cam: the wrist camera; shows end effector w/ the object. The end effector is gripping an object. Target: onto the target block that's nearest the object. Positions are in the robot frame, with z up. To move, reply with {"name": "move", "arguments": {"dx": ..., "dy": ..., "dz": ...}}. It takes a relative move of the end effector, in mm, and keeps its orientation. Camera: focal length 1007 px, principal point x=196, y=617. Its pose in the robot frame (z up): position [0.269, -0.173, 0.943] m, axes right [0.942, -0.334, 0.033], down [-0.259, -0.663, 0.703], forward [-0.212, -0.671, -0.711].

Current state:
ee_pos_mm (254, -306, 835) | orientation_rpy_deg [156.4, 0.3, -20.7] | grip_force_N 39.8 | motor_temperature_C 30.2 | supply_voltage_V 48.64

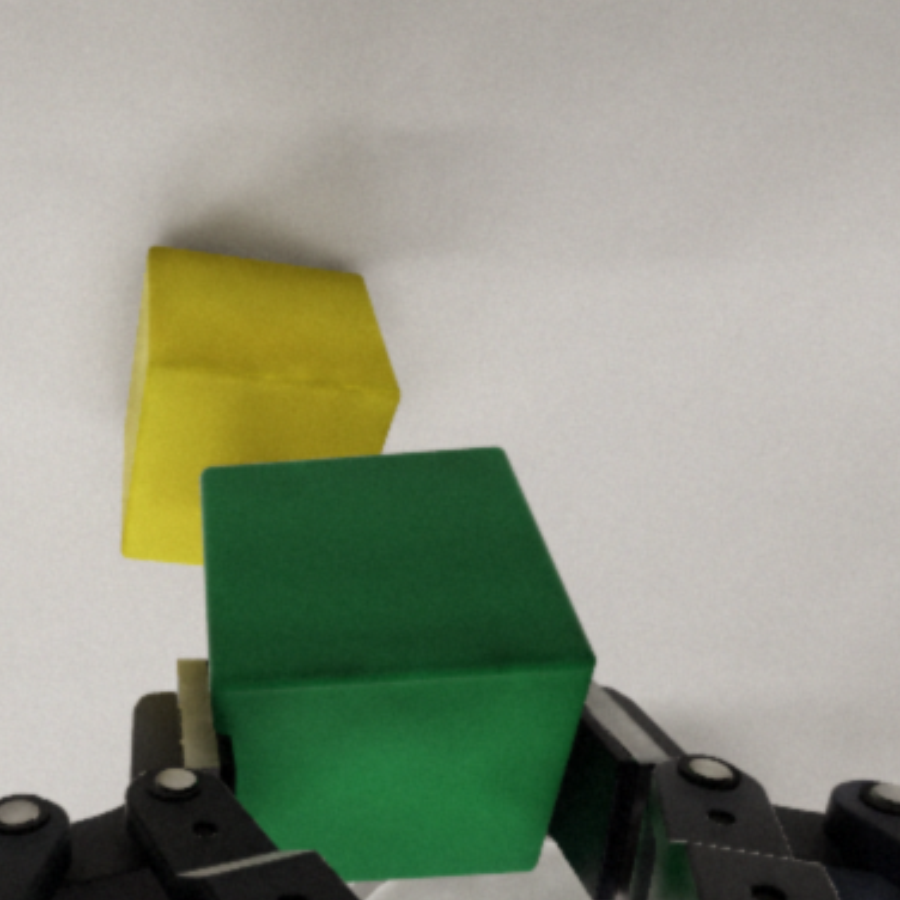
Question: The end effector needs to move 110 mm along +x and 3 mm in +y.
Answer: {"name": "move", "arguments": {"dx": 110, "dy": 3, "dz": 0}}
